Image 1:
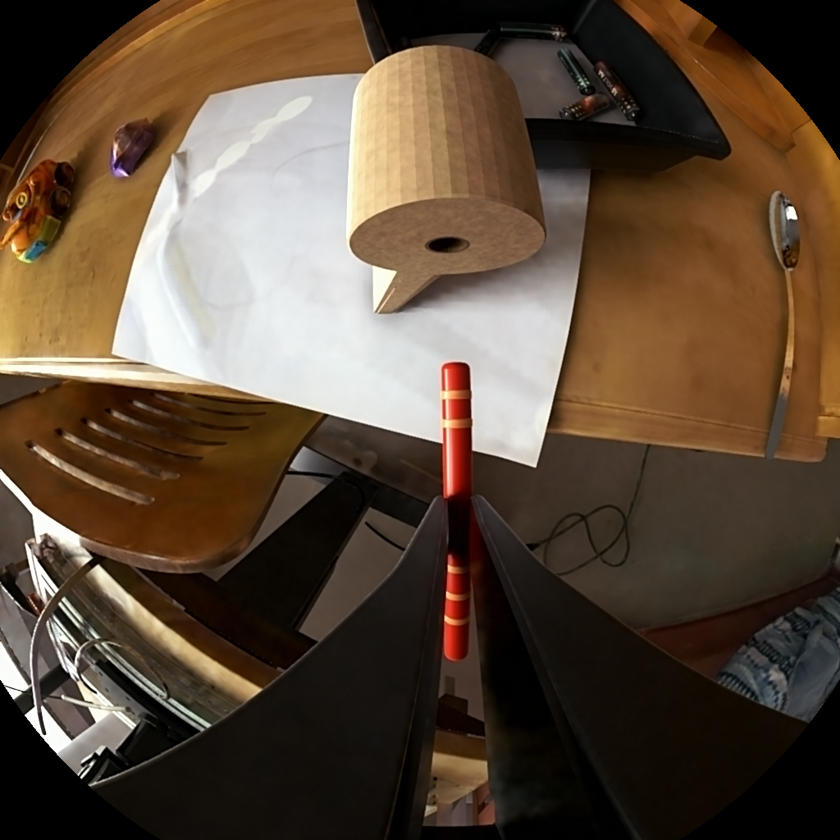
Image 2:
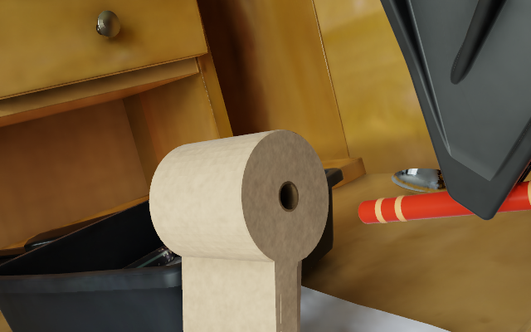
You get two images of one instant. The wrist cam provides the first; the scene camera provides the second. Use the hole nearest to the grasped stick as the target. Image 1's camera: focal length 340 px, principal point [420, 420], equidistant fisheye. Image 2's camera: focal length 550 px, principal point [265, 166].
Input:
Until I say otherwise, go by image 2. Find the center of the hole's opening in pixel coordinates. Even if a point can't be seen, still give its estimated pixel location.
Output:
[288, 196]
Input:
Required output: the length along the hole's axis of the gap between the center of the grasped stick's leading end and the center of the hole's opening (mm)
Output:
28.0 mm
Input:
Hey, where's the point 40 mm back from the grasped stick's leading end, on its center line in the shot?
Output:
[489, 199]
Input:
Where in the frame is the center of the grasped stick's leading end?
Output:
[363, 212]
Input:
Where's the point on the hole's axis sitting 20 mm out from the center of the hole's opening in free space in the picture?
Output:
[336, 194]
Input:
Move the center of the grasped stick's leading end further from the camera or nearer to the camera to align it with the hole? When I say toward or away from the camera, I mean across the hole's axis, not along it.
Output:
Nearer
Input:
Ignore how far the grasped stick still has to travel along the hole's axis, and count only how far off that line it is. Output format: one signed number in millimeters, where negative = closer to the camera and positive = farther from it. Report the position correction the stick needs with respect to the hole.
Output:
-2.7
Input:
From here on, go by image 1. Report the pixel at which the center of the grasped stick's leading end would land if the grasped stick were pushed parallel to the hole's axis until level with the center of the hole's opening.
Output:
[450, 255]
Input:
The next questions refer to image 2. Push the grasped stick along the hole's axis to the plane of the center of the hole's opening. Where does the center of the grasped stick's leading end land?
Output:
[294, 213]
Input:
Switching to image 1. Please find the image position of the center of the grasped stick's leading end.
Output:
[455, 363]
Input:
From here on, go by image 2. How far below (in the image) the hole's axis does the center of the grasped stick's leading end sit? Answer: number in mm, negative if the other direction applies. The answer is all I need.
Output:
6.0
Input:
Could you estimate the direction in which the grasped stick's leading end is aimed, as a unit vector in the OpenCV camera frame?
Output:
[-0.71, 0.14, 0.69]
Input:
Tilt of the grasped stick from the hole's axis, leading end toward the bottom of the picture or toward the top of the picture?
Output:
Down
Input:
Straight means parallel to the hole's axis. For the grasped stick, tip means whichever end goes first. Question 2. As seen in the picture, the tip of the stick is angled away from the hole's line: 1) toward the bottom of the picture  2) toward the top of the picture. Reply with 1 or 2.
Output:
1
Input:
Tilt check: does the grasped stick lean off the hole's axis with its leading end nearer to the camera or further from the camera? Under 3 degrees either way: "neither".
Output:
neither
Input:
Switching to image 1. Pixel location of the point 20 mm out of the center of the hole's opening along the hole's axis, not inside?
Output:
[451, 326]
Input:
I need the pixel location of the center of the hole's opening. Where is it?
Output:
[447, 245]
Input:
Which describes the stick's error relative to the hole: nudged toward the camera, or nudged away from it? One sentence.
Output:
It's nudged away from the camera.
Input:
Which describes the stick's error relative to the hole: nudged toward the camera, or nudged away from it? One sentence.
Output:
It's nudged away from the camera.
